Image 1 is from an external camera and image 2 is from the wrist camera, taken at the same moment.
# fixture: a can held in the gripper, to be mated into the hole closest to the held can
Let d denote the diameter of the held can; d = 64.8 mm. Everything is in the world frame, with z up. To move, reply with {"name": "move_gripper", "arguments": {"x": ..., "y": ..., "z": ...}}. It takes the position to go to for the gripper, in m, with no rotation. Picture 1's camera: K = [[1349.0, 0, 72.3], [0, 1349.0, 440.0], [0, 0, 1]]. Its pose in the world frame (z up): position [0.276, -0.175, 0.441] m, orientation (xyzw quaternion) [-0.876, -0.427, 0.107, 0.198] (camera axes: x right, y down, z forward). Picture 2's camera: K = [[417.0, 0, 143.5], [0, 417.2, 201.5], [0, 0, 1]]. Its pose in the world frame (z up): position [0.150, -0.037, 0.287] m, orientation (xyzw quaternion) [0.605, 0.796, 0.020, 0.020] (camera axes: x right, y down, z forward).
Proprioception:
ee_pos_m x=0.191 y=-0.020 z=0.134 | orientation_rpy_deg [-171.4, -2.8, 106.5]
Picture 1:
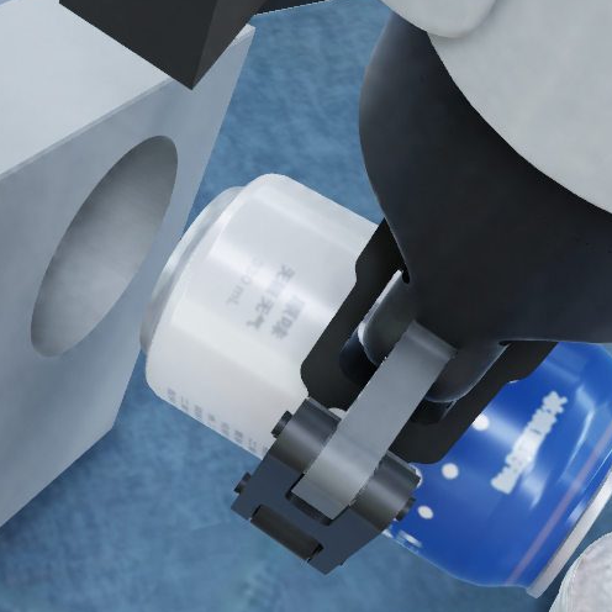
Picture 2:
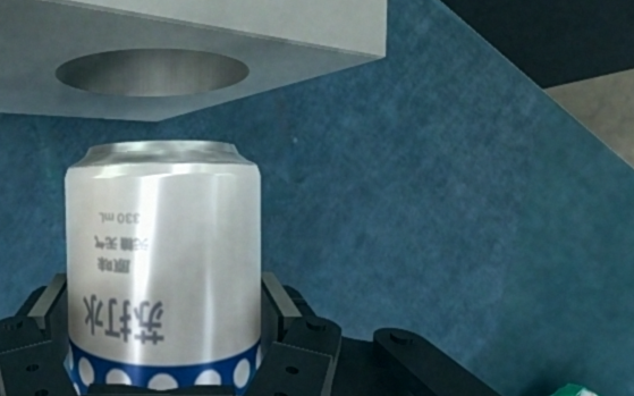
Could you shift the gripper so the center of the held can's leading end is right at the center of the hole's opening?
{"name": "move_gripper", "arguments": {"x": 0.168, "y": -0.030, "z": 0.126}}
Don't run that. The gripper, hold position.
{"name": "move_gripper", "arguments": {"x": 0.191, "y": -0.020, "z": 0.134}}
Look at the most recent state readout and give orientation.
[-171.4, -2.8, 106.5]
